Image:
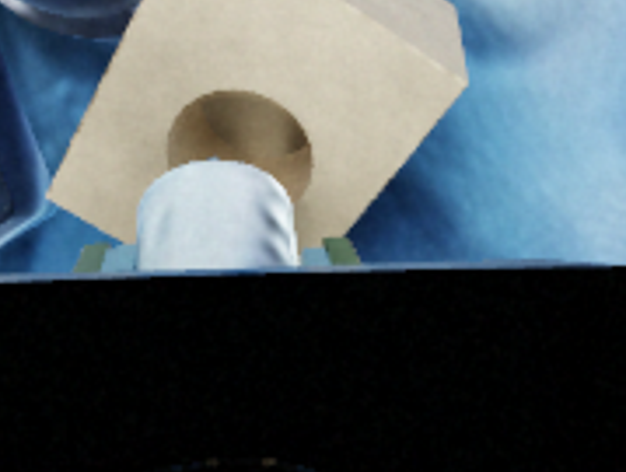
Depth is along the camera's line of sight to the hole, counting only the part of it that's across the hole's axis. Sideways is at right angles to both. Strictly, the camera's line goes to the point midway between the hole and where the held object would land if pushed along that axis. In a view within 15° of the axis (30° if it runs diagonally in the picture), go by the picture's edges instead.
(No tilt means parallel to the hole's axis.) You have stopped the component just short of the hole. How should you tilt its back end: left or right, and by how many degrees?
Left, 17°

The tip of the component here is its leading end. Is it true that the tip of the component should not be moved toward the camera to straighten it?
Yes

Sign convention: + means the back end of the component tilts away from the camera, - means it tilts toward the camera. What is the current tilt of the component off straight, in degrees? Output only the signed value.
+6

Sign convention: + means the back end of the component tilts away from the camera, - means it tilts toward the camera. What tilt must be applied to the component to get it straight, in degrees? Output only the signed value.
-6

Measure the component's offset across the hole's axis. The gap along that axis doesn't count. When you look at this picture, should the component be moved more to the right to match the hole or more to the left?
right

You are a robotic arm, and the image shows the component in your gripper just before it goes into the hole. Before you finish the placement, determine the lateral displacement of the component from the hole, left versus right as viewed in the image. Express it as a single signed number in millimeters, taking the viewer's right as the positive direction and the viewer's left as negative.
-3.8 mm

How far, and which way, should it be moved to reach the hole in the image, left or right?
3.8 mm right
